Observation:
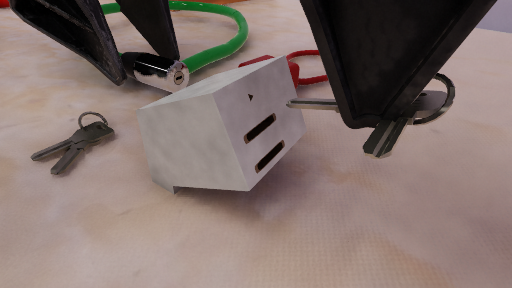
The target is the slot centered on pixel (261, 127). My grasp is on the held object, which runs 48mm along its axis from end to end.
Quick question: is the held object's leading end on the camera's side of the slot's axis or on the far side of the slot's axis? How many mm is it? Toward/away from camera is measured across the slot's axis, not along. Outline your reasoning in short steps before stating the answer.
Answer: Leading end at (287, 103), slot at (261, 127)
Gap along the axis ≈ 10.1 mm
Pushed straight in, it lands at (264, 106)
Its miss has a component of 6.2 px away from the camera
Scale that way ≈ 1.63 px/mm
Offset = 6.2 / 1.63 = 3.8 mm
=> 3.8 mm to the far side
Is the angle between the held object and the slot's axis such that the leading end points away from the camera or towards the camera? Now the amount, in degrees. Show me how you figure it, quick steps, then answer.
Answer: Leading end at (287, 103)
30 mm back along its center line: (380, 106)
If it were straight, that would be at (378, 88)
The difference has a component of 2.0 px away from the camera
At about 0.96 px/mm, that's 2.0 / 0.96 = 2.1 mm
Its back end leans asin(2.1 / 30) = 4° that way, so its leading end points towards the camera
=> 4° towards
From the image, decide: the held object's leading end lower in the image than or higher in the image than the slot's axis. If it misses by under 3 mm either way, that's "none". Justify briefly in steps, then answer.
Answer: Leading end at (287, 103), slot at (261, 127)
Gap along the axis ≈ 10.1 mm
Pushed straight in, it lands at (264, 106)
Its miss has a component of 20.0 px up in the image
Scale that way ≈ 2.75 px/mm
Offset = 20.0 / 2.75 = 7.3 mm
=> Higher
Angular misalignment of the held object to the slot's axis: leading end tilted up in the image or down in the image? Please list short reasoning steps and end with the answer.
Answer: Leading end at (287, 103)
30 mm back along its center line: (380, 106)
If it were straight, that would be at (378, 88)
The difference has a component of 18.1 px down in the image
At about 3.5 px/mm, that's 18.1 / 3.5 = 5.2 mm
Its back end leans asin(5.2 / 30) = 10° that way, so its leading end points up in the image
=> Up
